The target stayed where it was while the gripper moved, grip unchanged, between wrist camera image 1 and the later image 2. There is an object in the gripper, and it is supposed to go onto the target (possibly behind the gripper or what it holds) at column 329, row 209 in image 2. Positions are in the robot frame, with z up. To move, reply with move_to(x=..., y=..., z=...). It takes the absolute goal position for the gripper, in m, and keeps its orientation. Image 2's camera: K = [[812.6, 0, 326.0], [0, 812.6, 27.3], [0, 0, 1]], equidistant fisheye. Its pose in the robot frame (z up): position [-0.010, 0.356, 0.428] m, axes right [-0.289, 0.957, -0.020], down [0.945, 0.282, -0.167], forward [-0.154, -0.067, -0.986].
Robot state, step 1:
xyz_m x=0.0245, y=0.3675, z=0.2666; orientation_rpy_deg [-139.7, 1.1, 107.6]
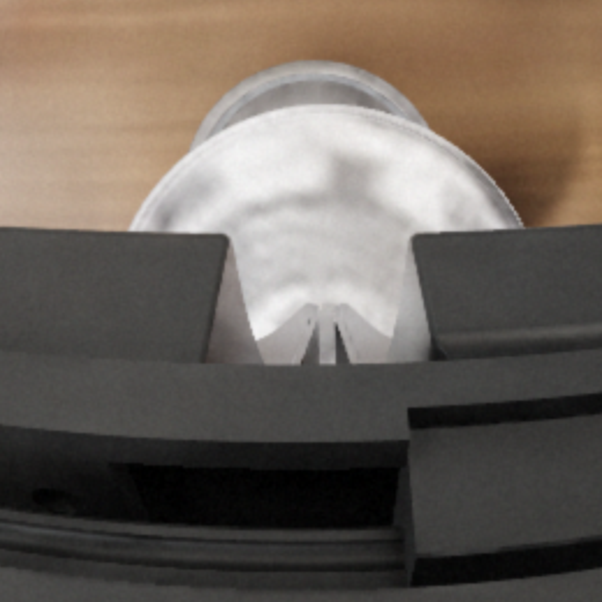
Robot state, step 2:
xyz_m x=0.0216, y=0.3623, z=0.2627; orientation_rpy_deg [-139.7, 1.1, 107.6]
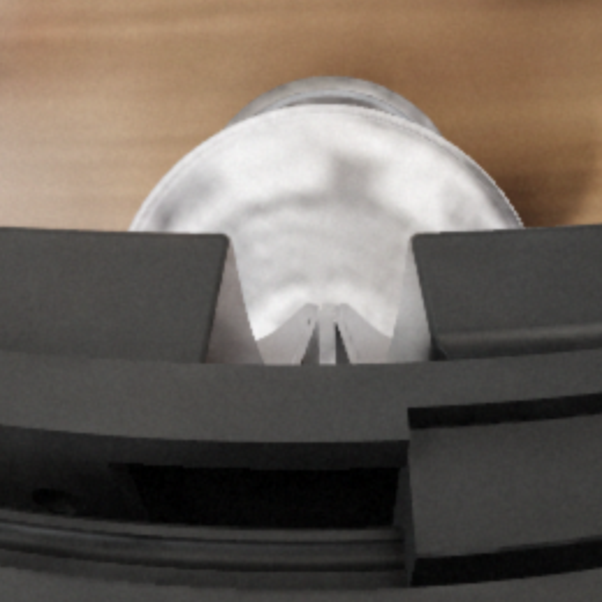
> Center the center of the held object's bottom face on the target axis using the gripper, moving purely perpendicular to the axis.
move_to(x=-0.0012, y=0.3551, z=0.2627)
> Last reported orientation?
[-139.7, 1.1, 107.6]
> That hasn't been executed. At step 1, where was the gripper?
x=0.0245, y=0.3675, z=0.2666
